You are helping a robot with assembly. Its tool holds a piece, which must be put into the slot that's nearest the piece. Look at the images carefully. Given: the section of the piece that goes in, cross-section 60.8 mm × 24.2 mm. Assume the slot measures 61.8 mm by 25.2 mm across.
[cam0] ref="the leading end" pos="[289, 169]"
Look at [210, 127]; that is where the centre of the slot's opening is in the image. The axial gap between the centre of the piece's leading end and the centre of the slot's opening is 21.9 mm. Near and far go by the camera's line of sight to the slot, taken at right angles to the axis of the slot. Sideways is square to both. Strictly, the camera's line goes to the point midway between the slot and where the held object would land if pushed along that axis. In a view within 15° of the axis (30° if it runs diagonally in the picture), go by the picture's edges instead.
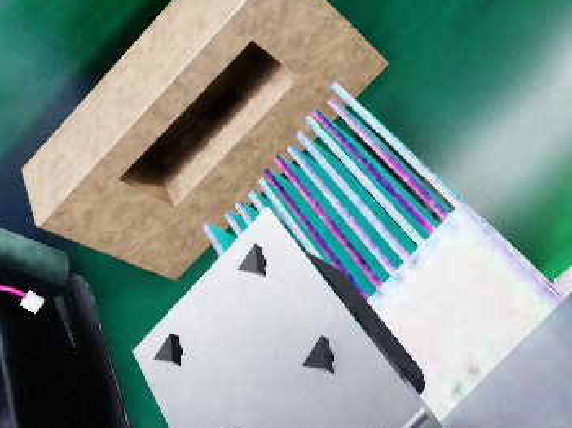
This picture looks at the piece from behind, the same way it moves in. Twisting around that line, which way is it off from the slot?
Clockwise.
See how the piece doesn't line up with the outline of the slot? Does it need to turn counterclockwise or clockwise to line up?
counterclockwise
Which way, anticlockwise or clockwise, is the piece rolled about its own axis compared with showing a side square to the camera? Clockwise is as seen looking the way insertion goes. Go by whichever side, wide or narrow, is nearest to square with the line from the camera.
anticlockwise
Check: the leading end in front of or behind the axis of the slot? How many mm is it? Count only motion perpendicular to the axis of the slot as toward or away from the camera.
behind, 12.9 mm
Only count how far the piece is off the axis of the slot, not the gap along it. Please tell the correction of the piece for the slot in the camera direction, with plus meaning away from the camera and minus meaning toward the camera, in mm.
-12.9 mm
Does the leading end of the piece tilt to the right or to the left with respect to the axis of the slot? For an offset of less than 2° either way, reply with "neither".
left
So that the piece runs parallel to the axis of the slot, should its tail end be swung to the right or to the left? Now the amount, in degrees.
left, 4°
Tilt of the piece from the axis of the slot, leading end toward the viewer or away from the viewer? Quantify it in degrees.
away, 1°
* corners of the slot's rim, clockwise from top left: [249, 38], [299, 77], [175, 207], [118, 179]
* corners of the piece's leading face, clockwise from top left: [333, 80], [373, 116], [249, 249], [200, 224]
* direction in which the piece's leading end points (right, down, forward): [-0.47, -0.56, 0.68]
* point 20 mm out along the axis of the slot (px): [231, 165]
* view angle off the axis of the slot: 40°
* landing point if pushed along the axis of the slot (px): [263, 129]
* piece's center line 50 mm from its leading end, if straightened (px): [362, 280]
